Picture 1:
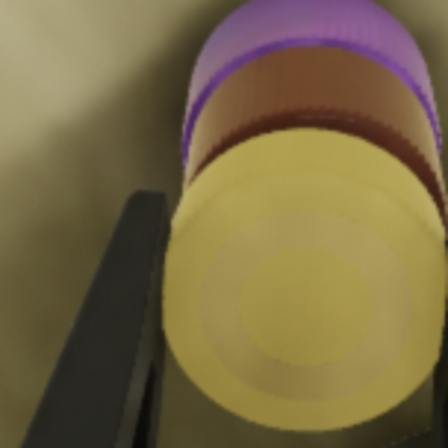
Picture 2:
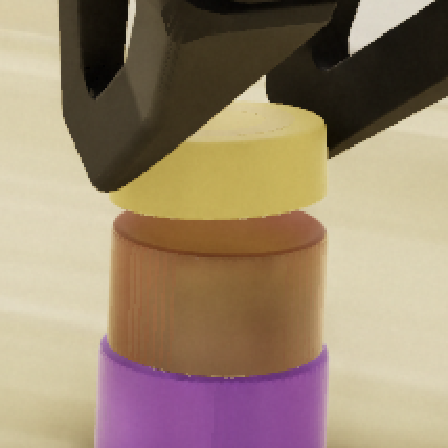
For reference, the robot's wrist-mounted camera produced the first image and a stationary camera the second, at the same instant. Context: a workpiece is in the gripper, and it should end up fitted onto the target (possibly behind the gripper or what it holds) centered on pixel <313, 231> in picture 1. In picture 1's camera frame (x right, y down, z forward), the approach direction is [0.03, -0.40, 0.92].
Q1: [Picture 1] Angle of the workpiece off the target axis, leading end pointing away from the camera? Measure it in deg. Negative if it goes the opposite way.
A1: 5

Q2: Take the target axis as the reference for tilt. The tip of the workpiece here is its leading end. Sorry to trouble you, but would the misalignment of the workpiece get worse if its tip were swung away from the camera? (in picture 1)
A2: Yes

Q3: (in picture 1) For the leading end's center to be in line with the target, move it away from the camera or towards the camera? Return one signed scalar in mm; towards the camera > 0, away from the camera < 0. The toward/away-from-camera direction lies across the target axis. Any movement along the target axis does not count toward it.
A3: 0.6

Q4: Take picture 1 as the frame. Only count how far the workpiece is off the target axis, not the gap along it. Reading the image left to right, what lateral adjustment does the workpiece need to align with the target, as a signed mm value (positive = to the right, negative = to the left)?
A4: +0.8 mm

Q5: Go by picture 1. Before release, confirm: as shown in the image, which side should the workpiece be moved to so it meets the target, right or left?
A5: Right

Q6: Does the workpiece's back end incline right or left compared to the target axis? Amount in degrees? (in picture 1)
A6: left, 1°

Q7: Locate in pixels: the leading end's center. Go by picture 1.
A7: (307, 258)

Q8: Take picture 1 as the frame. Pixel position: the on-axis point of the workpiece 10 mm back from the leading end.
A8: (305, 306)

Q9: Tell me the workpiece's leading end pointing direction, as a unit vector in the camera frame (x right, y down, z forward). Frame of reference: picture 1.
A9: [0.05, -0.32, 0.95]

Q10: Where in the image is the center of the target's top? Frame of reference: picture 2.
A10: (219, 224)

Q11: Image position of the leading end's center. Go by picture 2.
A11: (218, 195)

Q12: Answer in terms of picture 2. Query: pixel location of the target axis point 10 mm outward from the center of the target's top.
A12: (222, 152)

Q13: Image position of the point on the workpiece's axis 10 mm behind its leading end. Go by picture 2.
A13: (216, 122)

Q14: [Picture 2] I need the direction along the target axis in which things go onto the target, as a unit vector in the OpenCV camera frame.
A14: [-0.05, 0.96, 0.28]

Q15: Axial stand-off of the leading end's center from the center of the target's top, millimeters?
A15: 4.3 mm

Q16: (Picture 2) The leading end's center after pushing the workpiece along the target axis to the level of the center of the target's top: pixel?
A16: (217, 225)

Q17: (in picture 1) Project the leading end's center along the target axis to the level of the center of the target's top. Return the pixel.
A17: (306, 236)
